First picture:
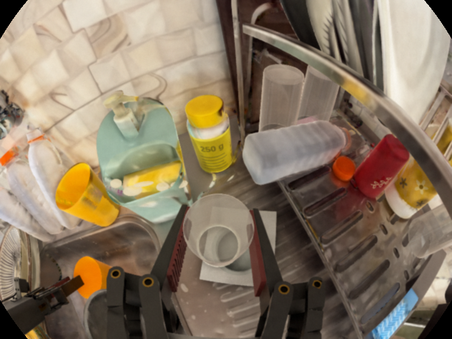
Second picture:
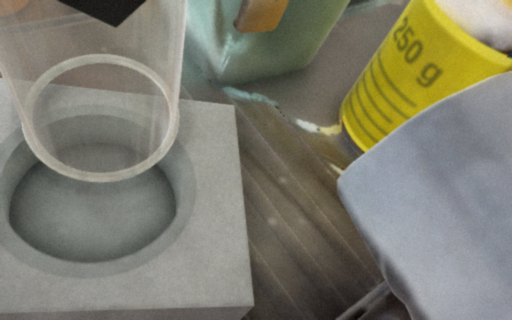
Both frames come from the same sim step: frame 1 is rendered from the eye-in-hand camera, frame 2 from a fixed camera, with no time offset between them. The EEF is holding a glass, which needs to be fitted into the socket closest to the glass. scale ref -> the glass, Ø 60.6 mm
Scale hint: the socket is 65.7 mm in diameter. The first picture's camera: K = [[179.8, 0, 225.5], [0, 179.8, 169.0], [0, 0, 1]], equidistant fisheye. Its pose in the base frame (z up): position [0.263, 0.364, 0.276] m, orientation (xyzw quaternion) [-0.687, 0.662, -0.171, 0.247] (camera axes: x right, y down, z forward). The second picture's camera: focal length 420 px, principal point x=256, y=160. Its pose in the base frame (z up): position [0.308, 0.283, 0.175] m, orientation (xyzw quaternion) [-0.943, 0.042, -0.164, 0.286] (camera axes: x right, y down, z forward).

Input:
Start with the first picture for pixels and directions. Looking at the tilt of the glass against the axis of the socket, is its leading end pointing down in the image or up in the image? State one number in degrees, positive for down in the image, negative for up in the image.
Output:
-4.6
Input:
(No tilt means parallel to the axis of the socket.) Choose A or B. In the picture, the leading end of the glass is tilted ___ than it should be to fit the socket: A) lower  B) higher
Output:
B
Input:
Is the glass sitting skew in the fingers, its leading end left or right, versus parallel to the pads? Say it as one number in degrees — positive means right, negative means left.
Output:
0.4
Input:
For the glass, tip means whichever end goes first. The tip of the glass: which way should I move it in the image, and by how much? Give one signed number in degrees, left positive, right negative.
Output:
-7.4°
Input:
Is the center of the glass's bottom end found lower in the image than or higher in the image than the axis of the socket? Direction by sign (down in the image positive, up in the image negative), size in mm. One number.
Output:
-4.0
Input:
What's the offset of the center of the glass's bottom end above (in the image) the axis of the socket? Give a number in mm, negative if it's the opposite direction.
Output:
4.0
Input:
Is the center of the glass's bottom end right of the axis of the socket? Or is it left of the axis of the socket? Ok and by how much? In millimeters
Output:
28.1 mm left
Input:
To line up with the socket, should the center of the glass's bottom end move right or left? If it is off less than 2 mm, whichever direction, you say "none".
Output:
right
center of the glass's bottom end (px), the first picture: x=218, y=245
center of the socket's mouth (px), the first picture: x=239, y=248
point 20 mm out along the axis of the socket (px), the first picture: x=239, y=245
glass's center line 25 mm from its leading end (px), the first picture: x=218, y=243
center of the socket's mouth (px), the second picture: x=97, y=180
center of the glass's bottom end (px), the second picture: x=104, y=116
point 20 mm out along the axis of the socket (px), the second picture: x=96, y=151
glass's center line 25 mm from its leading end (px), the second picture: x=99, y=80
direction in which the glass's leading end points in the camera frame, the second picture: [-0.24, 0.44, 0.87]
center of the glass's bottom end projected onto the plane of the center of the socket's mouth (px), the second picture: x=104, y=123
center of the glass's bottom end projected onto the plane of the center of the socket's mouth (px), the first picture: x=219, y=245
